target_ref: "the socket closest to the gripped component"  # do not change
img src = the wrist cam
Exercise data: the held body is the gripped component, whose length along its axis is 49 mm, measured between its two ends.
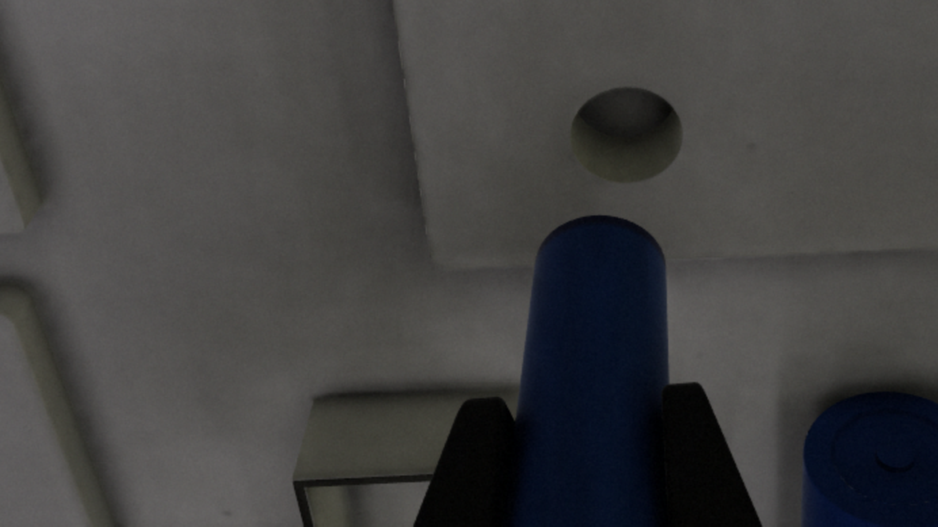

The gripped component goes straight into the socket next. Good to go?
Not yet. Shift the gripped component 4 mm right and 5 mm to the far side. Then guide it straight in.
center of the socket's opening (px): (626, 136)
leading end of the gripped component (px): (600, 266)
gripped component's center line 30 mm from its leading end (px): (592, 446)
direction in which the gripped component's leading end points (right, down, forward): [-0.01, -0.52, 0.86]
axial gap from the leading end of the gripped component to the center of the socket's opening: 38 mm
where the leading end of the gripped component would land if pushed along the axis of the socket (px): (599, 108)
